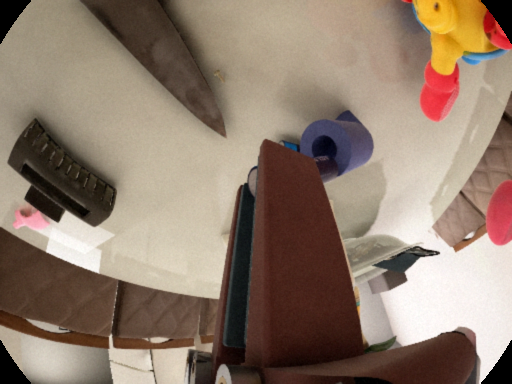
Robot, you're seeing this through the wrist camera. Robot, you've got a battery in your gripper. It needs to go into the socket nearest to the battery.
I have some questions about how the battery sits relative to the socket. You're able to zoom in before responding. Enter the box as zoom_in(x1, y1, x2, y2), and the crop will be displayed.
zoom_in(250, 90, 370, 210)
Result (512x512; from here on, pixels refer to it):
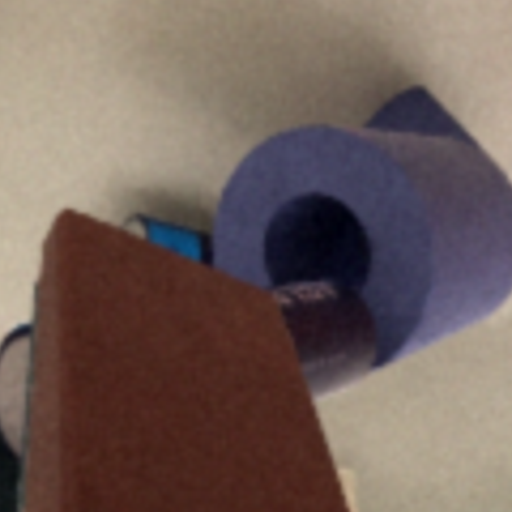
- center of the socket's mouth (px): x=315, y=254
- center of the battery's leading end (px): x=330, y=336
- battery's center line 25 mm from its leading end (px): x=210, y=364
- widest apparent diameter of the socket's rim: 124 px
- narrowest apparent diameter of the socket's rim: 105 px
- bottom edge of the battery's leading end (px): x=342, y=391
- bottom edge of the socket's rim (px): x=331, y=314
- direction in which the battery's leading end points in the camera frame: [0.76, -0.20, 0.62]
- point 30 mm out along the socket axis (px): x=182, y=279
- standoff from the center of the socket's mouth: 7.3 mm
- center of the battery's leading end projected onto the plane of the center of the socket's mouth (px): x=355, y=327

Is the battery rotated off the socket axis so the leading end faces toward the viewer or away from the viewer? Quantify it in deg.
1° toward

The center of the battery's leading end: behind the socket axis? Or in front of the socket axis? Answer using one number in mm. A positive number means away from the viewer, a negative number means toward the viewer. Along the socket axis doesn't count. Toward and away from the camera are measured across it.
-2.9

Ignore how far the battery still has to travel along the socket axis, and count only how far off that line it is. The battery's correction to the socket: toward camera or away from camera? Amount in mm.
Away from camera, 2.9 mm.

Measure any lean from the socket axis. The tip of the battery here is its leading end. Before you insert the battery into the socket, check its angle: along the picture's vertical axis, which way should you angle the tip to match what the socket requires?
Up

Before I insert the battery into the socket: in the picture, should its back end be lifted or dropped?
Dropped
